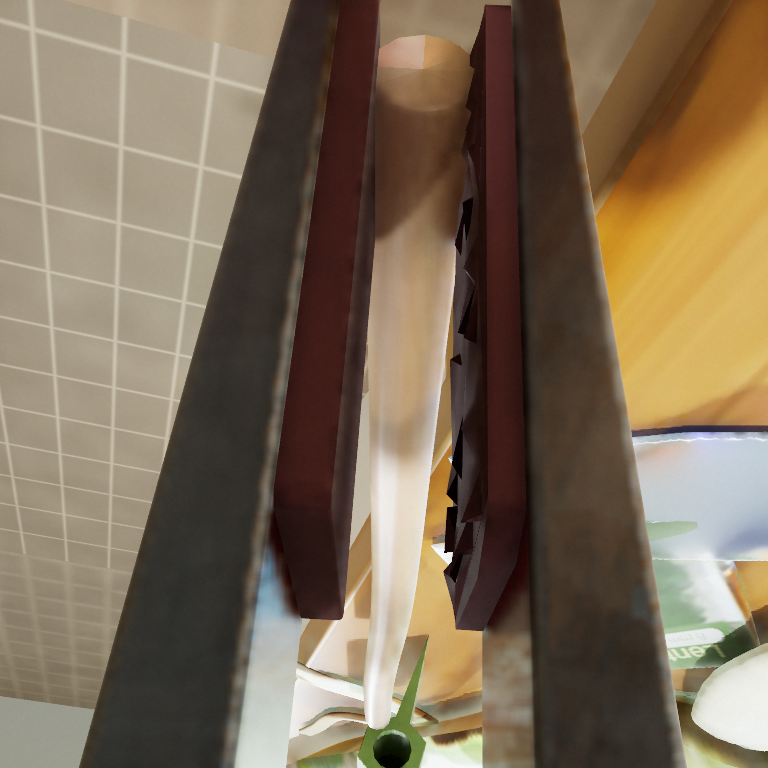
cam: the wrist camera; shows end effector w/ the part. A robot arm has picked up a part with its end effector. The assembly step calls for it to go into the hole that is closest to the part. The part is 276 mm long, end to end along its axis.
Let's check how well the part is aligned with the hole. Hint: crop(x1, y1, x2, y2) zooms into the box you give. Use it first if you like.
crop(300, 648, 420, 768)
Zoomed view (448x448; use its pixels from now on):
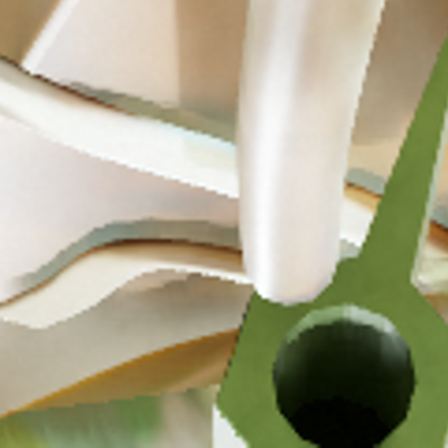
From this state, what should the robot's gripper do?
Tilt the part's back end 6° up in the image, pivoting on its leading end. Move the part 5.7 mm right and 5.4 mm down in the image. Then guide it straight in.
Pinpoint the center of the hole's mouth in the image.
[344, 377]
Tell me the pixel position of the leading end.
[290, 254]
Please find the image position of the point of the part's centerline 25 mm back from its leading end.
[293, 202]
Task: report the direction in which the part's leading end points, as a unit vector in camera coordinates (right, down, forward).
[-0.02, 0.51, 0.86]
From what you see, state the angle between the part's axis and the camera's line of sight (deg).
10
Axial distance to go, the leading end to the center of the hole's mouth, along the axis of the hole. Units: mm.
Can't tell exactly when looking along the axis: probably 8 to 44 mm. A side view would settle it.
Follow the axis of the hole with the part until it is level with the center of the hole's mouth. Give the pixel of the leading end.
[286, 320]
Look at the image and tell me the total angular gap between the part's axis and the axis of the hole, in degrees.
6
